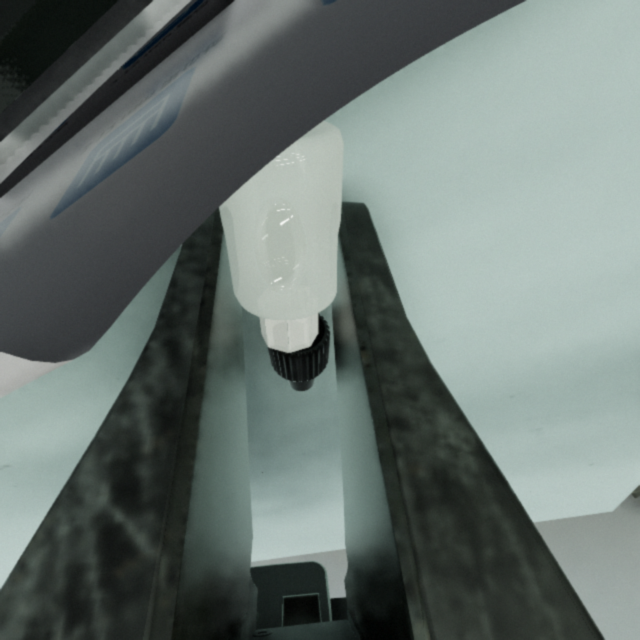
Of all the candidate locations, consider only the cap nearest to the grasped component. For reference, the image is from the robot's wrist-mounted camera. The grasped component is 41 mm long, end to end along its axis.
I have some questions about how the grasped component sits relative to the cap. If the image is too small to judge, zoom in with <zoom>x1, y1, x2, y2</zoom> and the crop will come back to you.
<zoom>50, 170, 440, 560</zoom>
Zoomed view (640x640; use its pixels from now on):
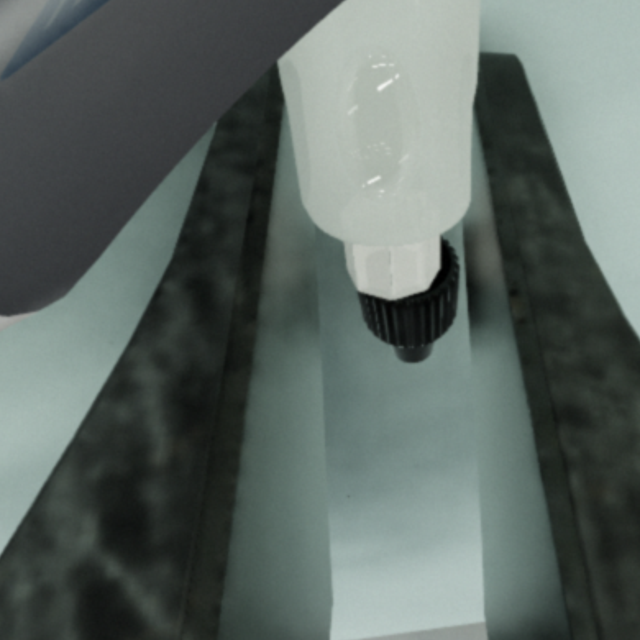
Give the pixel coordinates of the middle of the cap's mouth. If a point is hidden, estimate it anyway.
(405, 261)
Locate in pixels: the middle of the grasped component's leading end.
(393, 268)
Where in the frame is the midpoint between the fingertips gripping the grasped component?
(386, 139)
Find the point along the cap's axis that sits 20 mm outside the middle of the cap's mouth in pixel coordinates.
(397, 159)
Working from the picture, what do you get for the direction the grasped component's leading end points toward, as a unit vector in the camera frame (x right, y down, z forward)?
[0.00, 0.78, 0.62]
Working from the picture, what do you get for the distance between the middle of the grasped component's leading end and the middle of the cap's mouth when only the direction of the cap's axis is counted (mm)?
8.4 mm
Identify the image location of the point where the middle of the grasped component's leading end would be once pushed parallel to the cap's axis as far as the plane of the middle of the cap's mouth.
(397, 306)
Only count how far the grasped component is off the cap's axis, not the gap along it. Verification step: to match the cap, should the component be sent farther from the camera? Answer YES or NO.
YES
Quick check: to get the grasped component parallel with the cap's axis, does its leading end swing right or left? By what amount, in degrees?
right, 1°
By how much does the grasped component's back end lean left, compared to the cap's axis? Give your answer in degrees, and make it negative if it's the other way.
-1
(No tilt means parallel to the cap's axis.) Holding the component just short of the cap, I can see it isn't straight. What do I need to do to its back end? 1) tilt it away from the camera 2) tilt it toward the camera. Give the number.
2
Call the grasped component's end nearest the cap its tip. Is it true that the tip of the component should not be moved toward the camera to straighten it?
Yes
